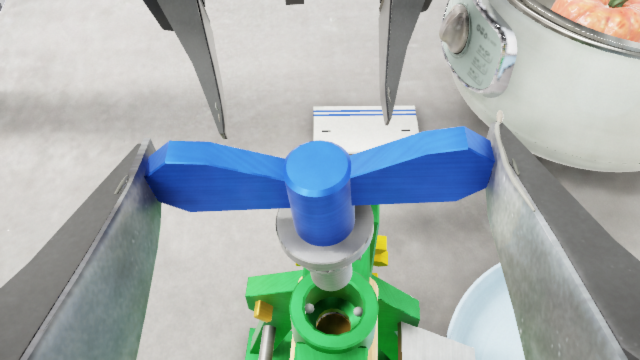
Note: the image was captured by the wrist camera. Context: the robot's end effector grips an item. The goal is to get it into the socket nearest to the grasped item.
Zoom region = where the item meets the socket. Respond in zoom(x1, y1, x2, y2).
zoom(150, 100, 410, 360)
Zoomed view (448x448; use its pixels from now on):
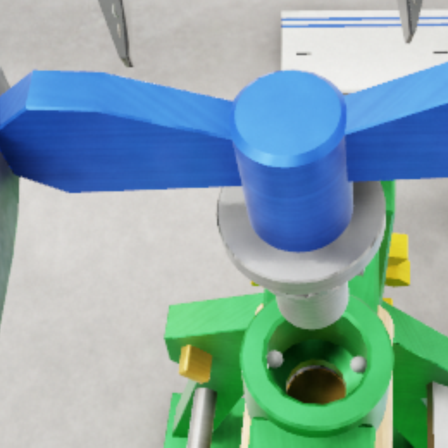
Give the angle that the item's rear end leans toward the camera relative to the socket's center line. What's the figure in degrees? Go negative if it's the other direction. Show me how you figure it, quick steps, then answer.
Lower end at [313, 299]
50 mm back along its center line: [289, 123]
If it were straight, that would be at [317, 114]
The difference has a component of 9.3 px toward the camera
At about 6.32 px/mm, that's 9.3 / 6.32 = 1.5 mm
Its rear end leans asin(1.5 / 50) = 2° that way, so its lower end points away from the camera
So: +2
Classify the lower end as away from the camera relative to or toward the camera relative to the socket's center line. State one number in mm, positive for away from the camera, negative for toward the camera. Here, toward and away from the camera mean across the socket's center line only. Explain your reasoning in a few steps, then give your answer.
Lower end at [313, 299], socket at [316, 353]
Gap along the axis ≈ 29.4 mm
Pushed straight in, it lands at [311, 370]
Its miss has a component of 17.0 px toward the camera
Scale that way ≈ 4.87 px/mm
Offset = 17.0 / 4.87 = 3.5 mm
So: -3.5
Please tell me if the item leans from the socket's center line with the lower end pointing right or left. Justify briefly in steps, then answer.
Lower end at [313, 299]
50 mm back along its center line: [289, 123]
If it were straight, that would be at [317, 114]
The difference has a component of 27.6 px left
At about 8.03 px/mm, that's 27.6 / 8.03 = 3.4 mm
Its rear end leans asin(3.4 / 50) = 4° that way, so its lower end points right
So: Right
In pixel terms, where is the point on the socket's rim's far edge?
[317, 306]
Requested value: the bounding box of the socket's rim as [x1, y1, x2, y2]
[265, 307, 367, 403]
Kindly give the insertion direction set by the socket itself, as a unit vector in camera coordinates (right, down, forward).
[0.01, 0.60, 0.80]
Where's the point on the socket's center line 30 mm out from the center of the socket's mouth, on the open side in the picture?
[318, 279]
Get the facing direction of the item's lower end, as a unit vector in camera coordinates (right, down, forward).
[0.08, 0.58, 0.81]
